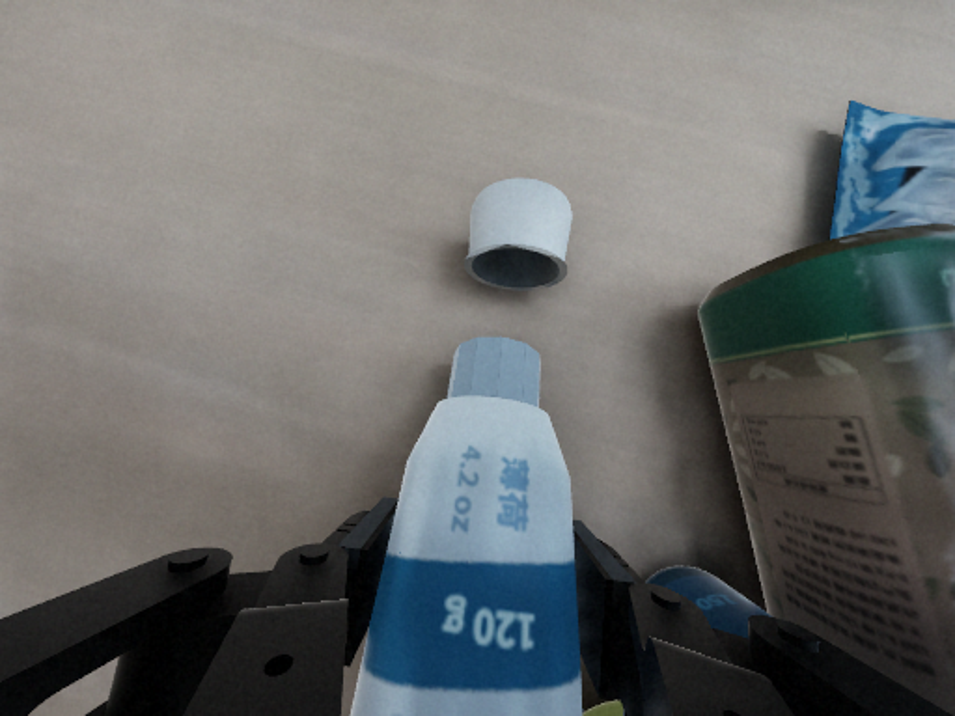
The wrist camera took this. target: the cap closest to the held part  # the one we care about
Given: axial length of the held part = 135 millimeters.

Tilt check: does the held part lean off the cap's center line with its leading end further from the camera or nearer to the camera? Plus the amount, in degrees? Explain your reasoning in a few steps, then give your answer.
If it were straight, the held part would be seen about 81° from end-on
It's seen about 62° from end-on
Its tail end leans 81 - 62 = 19° nearer to the camera, so its leading end points further from the camera
Final answer: 19 degrees further

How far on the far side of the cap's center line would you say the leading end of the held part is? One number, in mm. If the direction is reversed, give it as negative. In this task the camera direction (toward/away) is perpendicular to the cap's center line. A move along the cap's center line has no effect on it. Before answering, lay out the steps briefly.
Leading end at (497, 358), cap at (514, 270)
Gap along the axis ≈ 34.8 mm
Pushed straight in, it lands at (506, 272)
Its miss has a component of 2.3 px further from the camera
Scale that way ≈ 1.11 px/mm
Offset = 2.3 / 1.11 = 2.1 mm
Final answer: 2.1

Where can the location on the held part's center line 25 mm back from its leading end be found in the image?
(491, 422)

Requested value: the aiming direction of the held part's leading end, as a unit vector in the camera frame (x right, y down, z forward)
[0.11, -0.88, 0.46]

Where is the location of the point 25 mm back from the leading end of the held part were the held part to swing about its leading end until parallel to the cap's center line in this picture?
(489, 425)

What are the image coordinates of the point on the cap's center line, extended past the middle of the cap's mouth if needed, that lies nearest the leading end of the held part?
(505, 358)
